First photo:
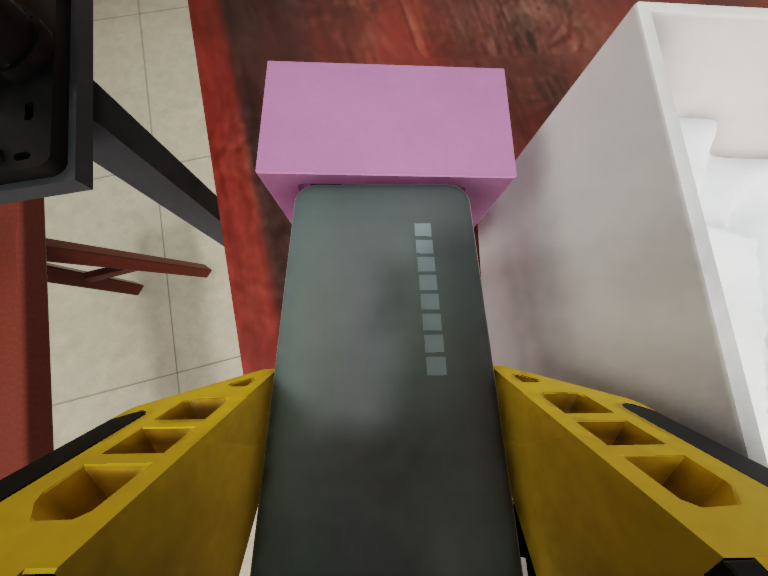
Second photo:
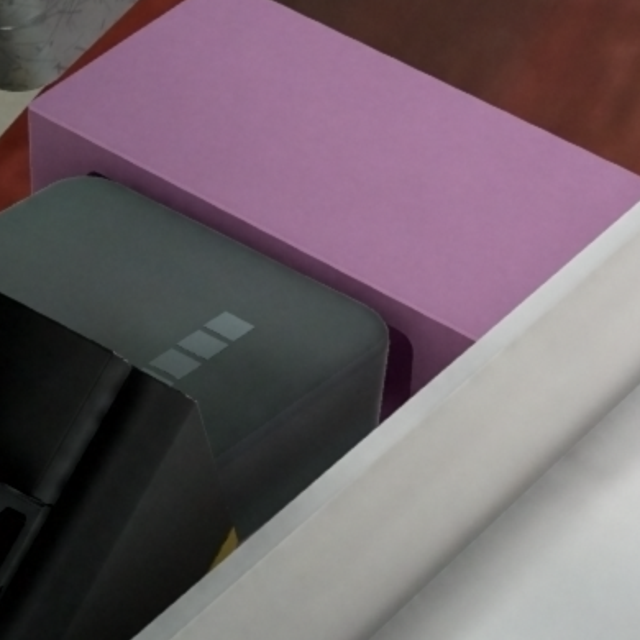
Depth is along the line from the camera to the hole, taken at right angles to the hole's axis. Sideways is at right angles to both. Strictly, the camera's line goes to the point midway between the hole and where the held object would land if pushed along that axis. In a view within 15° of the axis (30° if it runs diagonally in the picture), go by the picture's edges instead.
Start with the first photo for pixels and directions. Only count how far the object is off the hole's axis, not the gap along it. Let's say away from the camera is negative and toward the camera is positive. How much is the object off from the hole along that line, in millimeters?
+3.2 mm

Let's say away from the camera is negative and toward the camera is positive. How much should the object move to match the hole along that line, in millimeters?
-3.2 mm

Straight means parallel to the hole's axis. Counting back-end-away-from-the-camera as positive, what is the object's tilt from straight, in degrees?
-7 degrees

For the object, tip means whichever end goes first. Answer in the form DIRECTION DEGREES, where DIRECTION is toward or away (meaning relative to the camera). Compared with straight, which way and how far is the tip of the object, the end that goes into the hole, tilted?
away 7
